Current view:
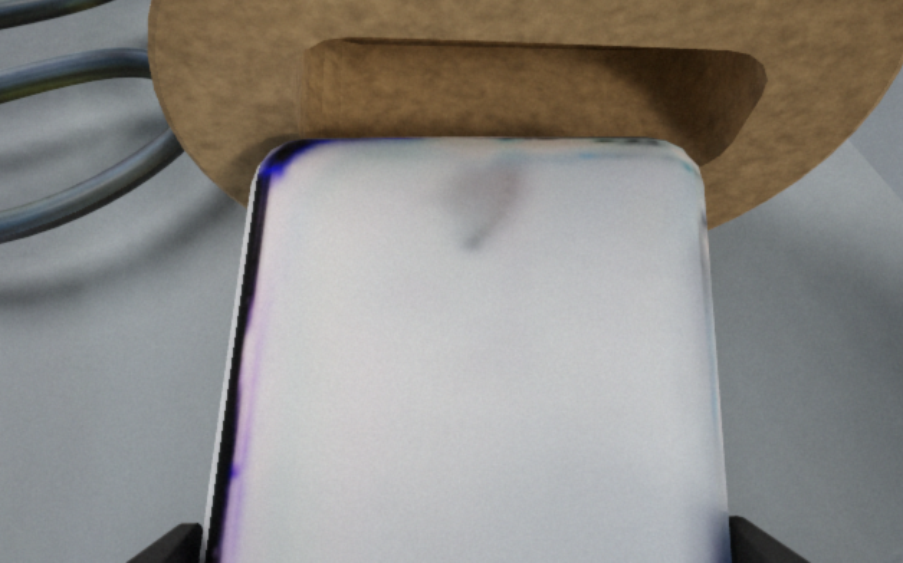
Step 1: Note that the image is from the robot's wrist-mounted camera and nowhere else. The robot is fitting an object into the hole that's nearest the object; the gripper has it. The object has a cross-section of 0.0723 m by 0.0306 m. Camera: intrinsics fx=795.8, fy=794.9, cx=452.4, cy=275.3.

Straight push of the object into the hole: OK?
Not yet. Swing the object's tail end 5 degrees right and 7 degrees toward the camera, pivoting on its leading end. Turn it 9 degrees clockwise, as seen from its tail end. Move the object 0.89 cm right and 0.65 cm toward the camera. Then guide it straight in.
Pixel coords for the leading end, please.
(477, 160)
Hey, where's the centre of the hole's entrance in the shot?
(526, 114)
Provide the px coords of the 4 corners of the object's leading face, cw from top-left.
(279, 130), (677, 126), (656, 187), (312, 188)
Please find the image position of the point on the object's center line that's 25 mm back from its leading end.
(473, 298)
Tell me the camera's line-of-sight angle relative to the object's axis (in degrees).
62
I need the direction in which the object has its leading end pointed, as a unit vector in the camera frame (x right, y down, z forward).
[0.04, -0.94, 0.34]
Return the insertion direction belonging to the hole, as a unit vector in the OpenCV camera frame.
[-0.04, -0.89, 0.46]
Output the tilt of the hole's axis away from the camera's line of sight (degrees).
52
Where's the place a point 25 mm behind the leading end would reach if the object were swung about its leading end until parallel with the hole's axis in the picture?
(485, 291)
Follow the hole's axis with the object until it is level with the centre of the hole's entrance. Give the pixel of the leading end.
(476, 143)
